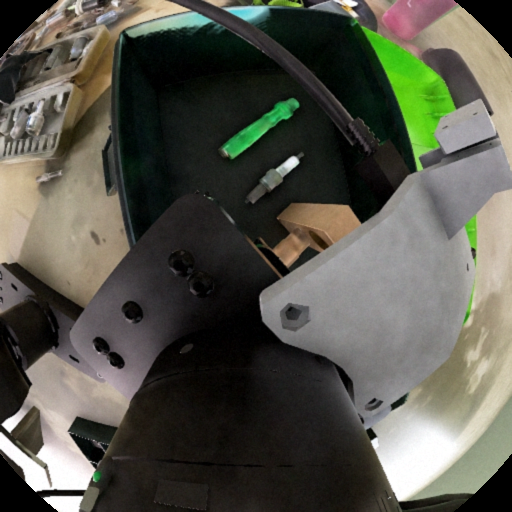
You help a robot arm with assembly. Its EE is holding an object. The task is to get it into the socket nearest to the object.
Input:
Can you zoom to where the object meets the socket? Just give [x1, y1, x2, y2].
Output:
[270, 180, 370, 280]
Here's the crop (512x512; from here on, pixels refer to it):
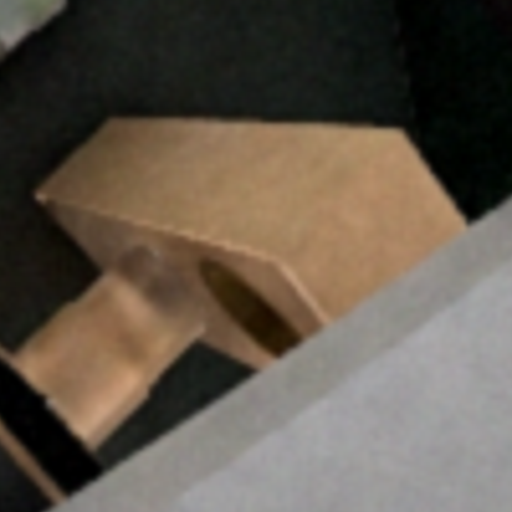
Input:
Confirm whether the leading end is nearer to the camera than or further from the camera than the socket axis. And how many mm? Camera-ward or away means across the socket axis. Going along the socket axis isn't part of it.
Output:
Unclear from this view: probably between 1.0 mm further and 15.0 mm further. A closer look or another angle would help.
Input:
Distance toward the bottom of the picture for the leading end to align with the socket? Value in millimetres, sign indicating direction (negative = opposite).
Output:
11.7
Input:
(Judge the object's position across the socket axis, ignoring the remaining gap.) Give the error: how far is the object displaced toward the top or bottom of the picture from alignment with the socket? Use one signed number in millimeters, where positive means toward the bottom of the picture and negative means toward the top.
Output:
-11.7 mm
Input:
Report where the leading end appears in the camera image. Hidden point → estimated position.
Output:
[173, 282]
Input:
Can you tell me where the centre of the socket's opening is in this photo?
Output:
[260, 323]
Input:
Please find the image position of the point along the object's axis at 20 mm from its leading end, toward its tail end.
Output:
[64, 390]
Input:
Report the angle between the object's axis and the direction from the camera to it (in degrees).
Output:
79 degrees
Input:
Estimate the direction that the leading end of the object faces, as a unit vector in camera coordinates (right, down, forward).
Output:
[0.71, -0.70, -0.03]
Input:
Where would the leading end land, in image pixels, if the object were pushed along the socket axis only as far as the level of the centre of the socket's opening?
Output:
[191, 263]
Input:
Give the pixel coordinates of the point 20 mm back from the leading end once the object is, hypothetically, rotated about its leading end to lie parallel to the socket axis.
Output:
[64, 391]
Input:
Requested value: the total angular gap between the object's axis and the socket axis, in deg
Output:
1 degree
